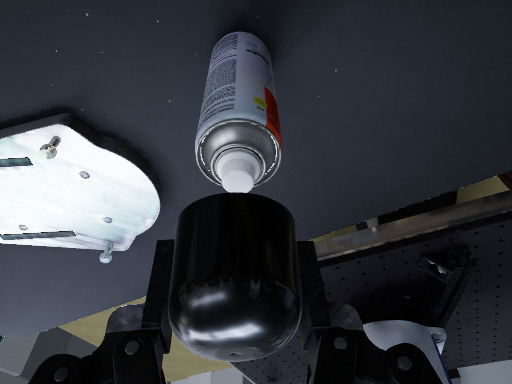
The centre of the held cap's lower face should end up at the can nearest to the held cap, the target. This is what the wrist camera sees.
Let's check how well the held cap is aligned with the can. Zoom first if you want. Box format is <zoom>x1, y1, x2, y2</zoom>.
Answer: <zoom>90, 100, 370, 380</zoom>
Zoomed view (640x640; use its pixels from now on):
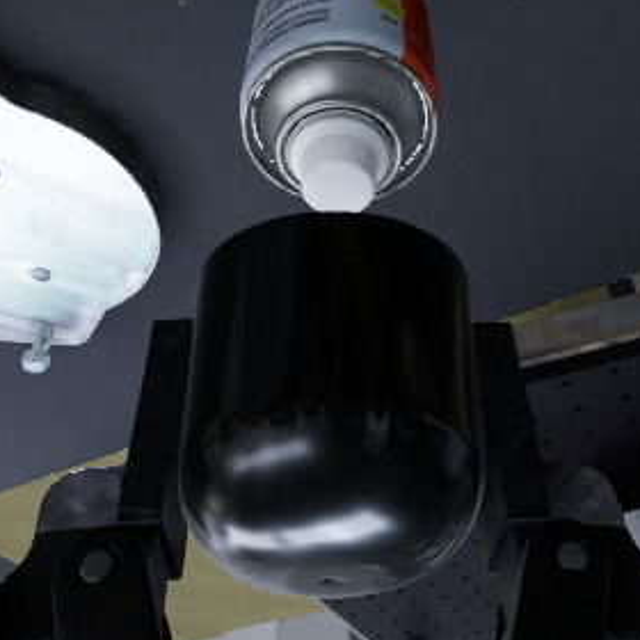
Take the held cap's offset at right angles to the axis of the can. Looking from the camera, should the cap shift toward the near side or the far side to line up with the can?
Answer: Far side
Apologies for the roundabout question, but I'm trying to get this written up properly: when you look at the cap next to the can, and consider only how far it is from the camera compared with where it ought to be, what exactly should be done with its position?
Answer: Move it farther from the camera
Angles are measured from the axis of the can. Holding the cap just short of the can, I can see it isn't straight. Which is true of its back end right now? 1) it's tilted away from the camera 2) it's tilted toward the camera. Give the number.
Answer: 1
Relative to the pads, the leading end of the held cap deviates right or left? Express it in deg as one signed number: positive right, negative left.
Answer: +1
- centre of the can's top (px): [338, 191]
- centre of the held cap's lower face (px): [334, 296]
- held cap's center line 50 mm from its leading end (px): [332, 565]
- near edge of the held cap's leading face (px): [336, 209]
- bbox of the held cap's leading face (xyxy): [196, 209, 469, 363]
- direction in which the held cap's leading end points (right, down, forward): [-0.03, -0.77, 0.64]
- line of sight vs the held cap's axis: 56°
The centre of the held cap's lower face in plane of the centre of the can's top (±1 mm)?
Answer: no
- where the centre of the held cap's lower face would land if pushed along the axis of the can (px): [337, 172]
